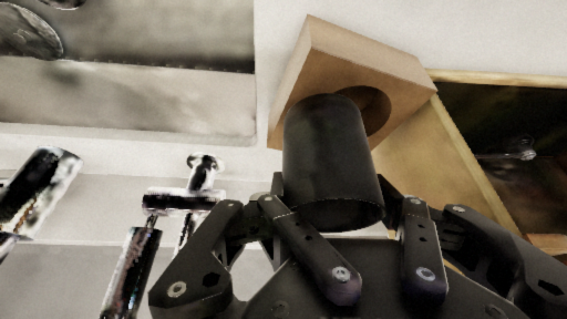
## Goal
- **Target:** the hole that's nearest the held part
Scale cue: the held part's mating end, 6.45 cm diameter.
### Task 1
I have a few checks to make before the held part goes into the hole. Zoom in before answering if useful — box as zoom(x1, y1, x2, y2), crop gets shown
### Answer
zoom(220, 0, 460, 240)
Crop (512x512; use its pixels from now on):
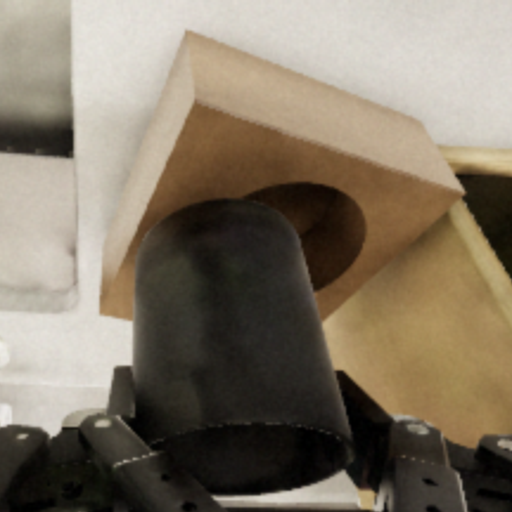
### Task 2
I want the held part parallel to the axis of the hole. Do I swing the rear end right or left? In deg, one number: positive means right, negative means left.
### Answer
1
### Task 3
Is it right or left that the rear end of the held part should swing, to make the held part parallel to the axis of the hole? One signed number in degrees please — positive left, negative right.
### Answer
-1
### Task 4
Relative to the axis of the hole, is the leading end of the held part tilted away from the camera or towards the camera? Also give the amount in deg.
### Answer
Towards, 1°
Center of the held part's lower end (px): (215, 260)
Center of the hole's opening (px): (276, 252)
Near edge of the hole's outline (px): (269, 186)
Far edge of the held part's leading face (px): (227, 307)
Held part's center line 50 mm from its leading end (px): (227, 369)
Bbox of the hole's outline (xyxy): [194, 182, 365, 305]
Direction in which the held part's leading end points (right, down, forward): [0.01, -0.83, 0.56]
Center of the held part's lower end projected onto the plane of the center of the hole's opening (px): (214, 257)
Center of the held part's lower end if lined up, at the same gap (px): (277, 256)
